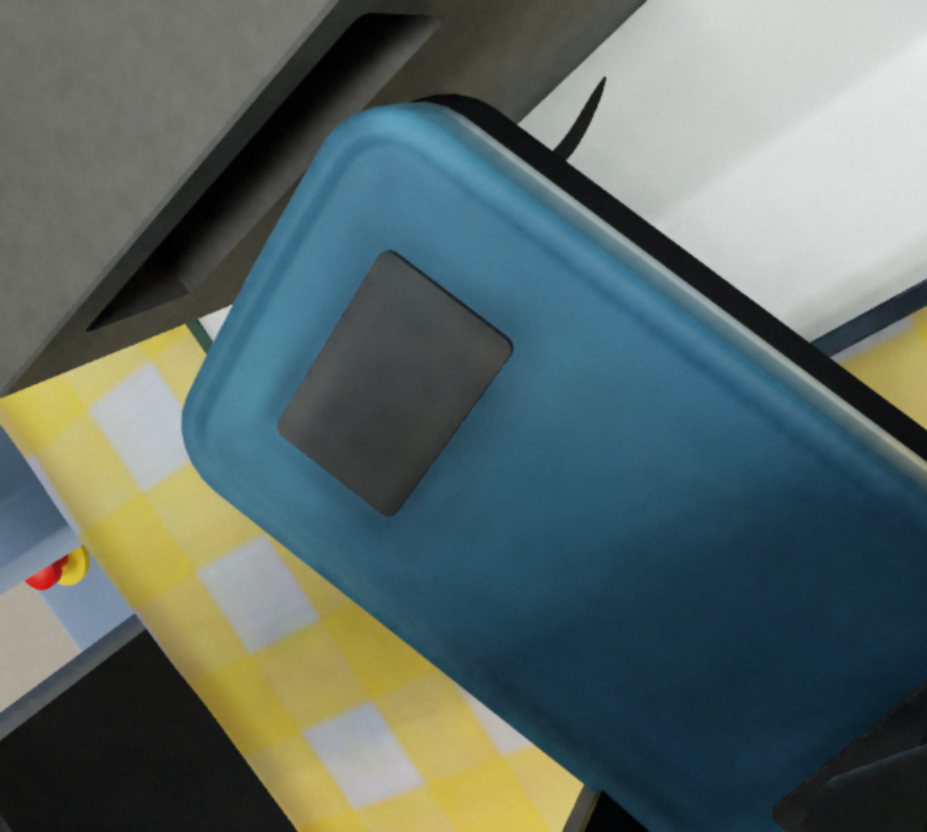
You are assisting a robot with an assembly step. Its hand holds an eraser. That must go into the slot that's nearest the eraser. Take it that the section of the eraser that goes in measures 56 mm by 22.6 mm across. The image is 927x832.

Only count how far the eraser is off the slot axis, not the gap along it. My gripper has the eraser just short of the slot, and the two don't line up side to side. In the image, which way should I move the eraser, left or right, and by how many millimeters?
Right, 3.2 mm
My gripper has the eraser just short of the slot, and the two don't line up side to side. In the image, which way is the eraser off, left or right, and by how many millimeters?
Left, 3.2 mm
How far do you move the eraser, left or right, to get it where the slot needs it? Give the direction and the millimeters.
3.2 mm right
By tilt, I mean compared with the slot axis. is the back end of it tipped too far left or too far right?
right
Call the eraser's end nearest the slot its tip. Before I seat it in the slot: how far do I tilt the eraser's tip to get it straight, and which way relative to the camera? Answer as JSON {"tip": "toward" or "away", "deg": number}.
{"tip": "toward", "deg": 4}
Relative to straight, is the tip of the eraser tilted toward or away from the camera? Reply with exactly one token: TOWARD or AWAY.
AWAY
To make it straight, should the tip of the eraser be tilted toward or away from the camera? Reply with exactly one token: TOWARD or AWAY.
TOWARD
